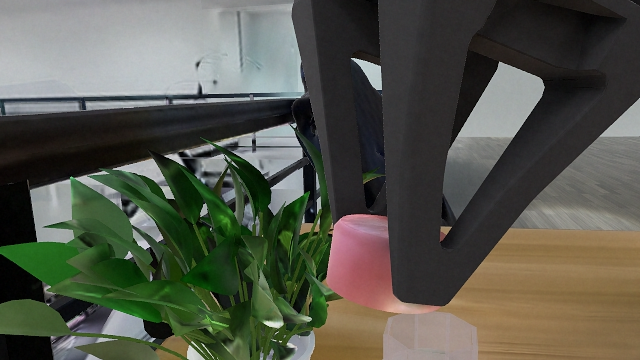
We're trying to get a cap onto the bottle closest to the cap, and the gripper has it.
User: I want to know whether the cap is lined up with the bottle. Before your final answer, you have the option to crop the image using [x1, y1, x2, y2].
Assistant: [260, 60, 560, 360]
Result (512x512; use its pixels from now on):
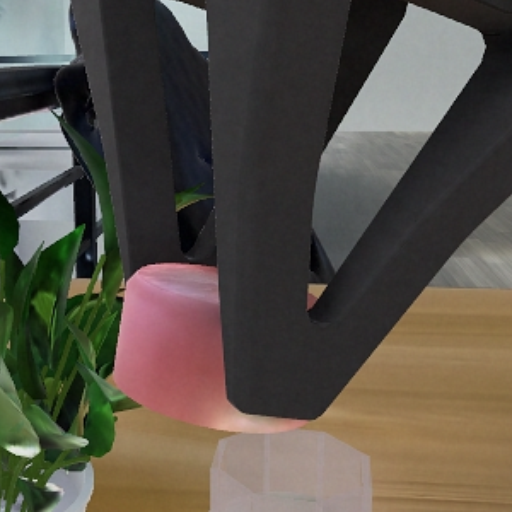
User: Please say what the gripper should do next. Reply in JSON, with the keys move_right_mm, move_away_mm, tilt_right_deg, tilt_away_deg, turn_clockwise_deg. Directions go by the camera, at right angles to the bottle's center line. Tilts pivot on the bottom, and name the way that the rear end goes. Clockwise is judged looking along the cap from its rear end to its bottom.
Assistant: {"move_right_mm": 12.8, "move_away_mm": 4.9, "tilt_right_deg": -9, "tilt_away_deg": -5, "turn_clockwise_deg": 0}
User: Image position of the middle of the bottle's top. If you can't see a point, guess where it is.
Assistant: (290, 462)
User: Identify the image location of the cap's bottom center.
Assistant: (211, 389)
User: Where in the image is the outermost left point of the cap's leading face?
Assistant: (112, 368)
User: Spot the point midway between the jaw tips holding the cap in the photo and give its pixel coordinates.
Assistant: (214, 372)
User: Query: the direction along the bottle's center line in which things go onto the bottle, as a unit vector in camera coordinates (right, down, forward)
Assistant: [0.02, 0.98, 0.18]
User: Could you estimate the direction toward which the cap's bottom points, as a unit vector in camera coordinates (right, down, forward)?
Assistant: [-0.15, 0.98, 0.13]
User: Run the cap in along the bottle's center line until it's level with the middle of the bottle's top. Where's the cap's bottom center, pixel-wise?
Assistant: (211, 471)
